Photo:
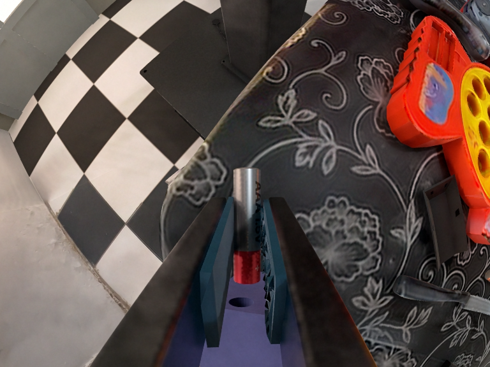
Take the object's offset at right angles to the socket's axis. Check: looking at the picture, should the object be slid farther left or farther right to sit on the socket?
Farther left

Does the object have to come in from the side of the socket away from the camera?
No

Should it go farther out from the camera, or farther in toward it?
Farther out from the camera, 9.0 mm.

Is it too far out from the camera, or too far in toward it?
Too far in toward the camera, 9.0 mm.
